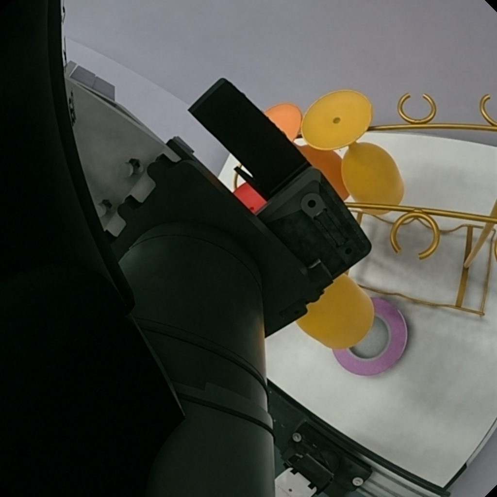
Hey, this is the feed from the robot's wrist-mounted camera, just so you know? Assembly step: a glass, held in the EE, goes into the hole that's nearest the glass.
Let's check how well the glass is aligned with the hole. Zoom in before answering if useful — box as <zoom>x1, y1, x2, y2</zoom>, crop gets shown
<zoom>290, 260, 440, 410</zoom>
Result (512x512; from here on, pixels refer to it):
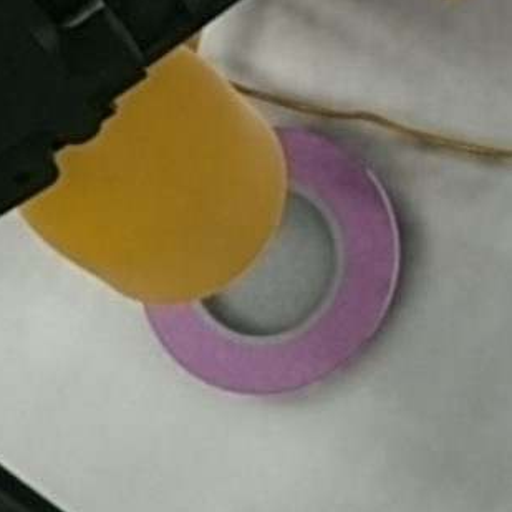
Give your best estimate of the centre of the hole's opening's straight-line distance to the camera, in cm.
46.5 cm
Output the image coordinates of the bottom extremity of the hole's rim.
(266, 336)
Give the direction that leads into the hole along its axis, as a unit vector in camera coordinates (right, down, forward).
[0.66, 0.30, 0.69]
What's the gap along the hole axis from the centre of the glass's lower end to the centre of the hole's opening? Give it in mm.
Unclear from nearly end-on: probably 156 to 204 mm. A look from the side would settle it.
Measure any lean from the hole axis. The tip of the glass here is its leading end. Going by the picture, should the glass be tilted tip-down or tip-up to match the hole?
tip-up
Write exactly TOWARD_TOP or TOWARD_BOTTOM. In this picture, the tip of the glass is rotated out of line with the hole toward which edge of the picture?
TOWARD_BOTTOM
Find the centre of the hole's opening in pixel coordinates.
(261, 261)
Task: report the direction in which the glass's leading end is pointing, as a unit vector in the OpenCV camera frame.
[0.68, 0.53, 0.51]
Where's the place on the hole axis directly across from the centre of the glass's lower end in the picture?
(158, 270)
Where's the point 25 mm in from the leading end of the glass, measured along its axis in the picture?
(150, 172)
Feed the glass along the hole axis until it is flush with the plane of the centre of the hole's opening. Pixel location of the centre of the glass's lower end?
(275, 210)
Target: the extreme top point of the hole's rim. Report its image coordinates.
(255, 186)
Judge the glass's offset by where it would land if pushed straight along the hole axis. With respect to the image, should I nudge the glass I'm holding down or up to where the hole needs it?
down
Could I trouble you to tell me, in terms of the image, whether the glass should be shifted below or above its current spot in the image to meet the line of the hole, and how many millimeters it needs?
Below, 26.6 mm
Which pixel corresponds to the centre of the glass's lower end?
(179, 195)
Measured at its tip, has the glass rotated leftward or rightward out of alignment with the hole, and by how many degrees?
Rightward, 4°
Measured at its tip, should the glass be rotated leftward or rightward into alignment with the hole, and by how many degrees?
Leftward, 4°
